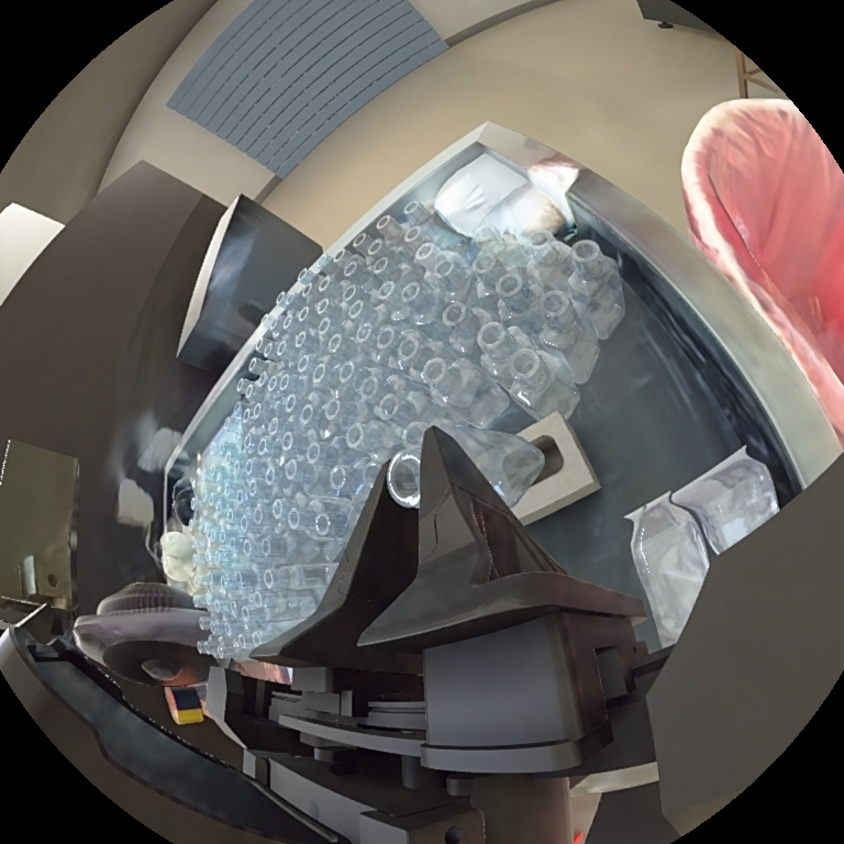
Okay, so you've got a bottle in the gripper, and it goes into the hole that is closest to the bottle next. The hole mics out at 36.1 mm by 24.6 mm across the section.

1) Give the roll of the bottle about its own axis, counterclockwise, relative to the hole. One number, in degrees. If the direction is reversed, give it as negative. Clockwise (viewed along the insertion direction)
+25.9
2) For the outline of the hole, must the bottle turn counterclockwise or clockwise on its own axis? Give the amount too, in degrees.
25.9° clockwise
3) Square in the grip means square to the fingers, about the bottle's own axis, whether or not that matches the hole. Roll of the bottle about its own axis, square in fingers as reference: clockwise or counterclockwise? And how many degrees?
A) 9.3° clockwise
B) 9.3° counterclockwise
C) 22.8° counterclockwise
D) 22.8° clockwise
C
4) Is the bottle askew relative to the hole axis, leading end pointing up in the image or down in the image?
Up
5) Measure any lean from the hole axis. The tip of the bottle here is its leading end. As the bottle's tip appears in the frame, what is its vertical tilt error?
Tip tilted up
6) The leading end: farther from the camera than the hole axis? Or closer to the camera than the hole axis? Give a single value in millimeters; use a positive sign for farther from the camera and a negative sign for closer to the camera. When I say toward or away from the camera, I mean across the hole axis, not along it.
-3
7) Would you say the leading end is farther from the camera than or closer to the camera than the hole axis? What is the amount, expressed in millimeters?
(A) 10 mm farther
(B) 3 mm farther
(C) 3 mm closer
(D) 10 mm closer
C
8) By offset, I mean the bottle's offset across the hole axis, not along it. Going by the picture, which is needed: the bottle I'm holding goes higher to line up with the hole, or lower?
higher
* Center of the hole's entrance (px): (532, 463)
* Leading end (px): (514, 472)
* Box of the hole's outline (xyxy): [502, 435, 564, 491]
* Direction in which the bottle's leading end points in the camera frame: [0.63, 0.10, 0.77]
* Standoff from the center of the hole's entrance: 30 mm
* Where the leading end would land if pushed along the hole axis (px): (531, 478)
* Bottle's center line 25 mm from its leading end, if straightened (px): (495, 466)
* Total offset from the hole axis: 9 mm
